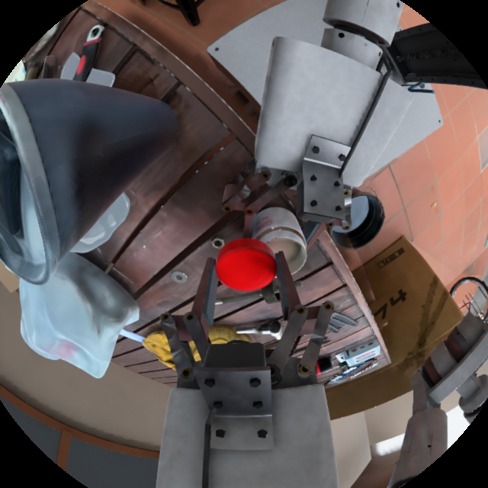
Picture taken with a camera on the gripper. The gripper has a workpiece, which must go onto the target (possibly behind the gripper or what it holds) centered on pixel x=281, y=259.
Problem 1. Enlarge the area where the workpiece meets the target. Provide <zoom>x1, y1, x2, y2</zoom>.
<zoom>150, 160, 350, 360</zoom>
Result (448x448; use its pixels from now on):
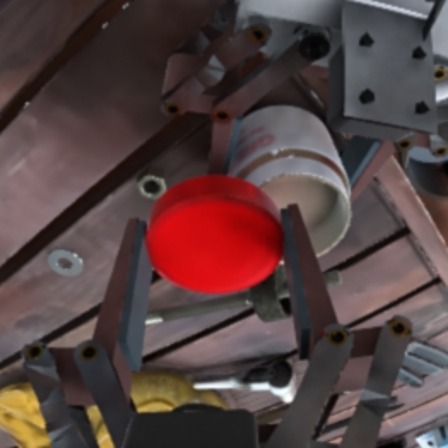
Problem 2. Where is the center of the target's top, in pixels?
x=293, y=223
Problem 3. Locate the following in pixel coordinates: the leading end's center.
x=214, y=229
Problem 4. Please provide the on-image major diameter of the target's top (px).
118
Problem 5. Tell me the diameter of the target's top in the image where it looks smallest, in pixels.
89
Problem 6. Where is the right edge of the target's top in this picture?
x=351, y=216
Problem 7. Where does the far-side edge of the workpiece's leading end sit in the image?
x=223, y=273
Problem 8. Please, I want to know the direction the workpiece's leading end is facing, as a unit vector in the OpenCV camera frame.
[0.00, -0.61, 0.79]
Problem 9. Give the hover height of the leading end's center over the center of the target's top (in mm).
3.2
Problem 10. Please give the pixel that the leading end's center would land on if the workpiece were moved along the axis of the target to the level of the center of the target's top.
x=214, y=224
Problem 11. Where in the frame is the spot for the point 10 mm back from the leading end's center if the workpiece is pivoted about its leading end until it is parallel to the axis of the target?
x=214, y=245
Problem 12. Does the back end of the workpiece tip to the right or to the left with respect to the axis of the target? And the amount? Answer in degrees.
0.2 degrees right
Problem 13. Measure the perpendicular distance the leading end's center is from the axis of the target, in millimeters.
33.5
